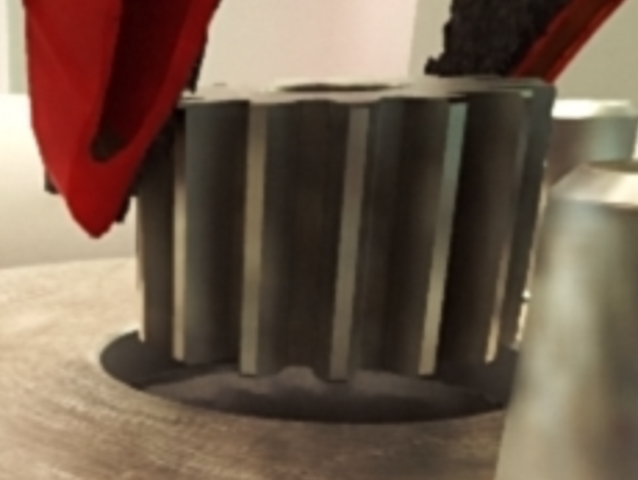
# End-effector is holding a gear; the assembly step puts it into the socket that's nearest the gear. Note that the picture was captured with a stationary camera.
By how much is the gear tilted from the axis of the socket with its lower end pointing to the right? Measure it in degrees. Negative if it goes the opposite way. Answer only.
1
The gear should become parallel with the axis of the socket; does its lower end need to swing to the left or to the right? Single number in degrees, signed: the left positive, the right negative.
1
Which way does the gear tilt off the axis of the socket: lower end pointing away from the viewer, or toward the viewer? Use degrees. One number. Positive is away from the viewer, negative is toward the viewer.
2
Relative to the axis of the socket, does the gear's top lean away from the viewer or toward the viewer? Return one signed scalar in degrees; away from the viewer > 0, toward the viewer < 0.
-2
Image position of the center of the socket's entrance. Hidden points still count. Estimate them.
[314, 354]
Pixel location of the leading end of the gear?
[319, 327]
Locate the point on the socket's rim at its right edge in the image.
[545, 366]
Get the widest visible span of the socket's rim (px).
447 px
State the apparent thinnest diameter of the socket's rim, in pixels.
113 px
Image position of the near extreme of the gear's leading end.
[314, 384]
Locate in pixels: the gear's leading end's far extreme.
[323, 286]
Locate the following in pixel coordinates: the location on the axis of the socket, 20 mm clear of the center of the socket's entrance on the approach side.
[332, 173]
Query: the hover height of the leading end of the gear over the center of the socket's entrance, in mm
3.2 mm
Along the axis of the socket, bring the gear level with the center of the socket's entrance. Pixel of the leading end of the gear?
[317, 354]
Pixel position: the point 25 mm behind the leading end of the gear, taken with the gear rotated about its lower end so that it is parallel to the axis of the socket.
[343, 90]
